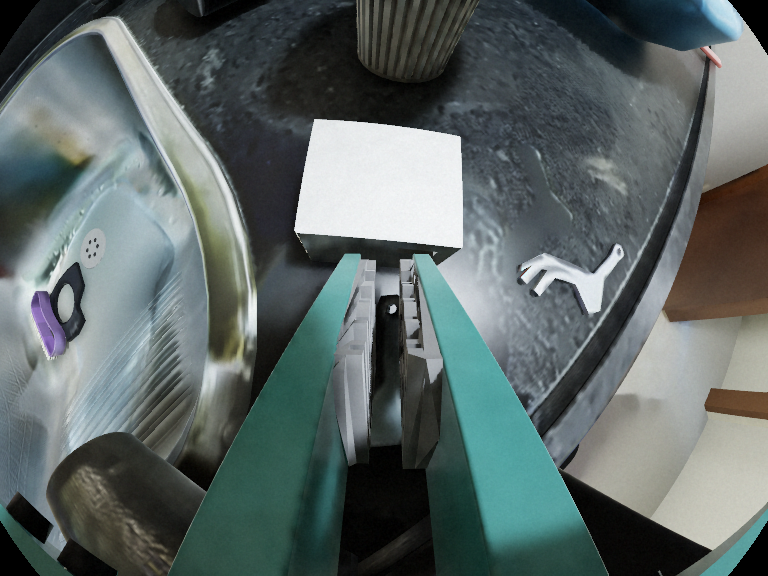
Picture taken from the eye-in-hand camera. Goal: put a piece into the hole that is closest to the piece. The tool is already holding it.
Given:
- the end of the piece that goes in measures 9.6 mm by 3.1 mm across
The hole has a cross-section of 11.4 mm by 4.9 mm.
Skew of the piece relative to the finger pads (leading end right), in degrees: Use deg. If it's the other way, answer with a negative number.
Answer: 4
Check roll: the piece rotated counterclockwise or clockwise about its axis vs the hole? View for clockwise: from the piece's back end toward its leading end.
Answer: counterclockwise
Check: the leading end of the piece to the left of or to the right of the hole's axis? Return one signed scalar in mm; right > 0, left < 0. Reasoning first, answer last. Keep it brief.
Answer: Leading end at (393, 294), hole at (416, 252)
Gap along the axis ≈ 12.7 mm
Pushed straight in, it lands at (396, 251)
Its miss has a component of 20.2 px left
Scale that way ≈ 3.45 px/mm
Offset = 20.2 / 3.45 = 5.9 mm
Answer: -5.9
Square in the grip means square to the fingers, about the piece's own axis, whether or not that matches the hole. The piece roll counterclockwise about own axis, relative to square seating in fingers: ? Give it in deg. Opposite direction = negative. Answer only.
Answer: 13
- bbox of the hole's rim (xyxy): [395, 248, 437, 256]
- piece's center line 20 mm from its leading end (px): (388, 365)
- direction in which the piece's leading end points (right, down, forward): [0.07, -0.99, 0.13]
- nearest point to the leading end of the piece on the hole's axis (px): (413, 295)
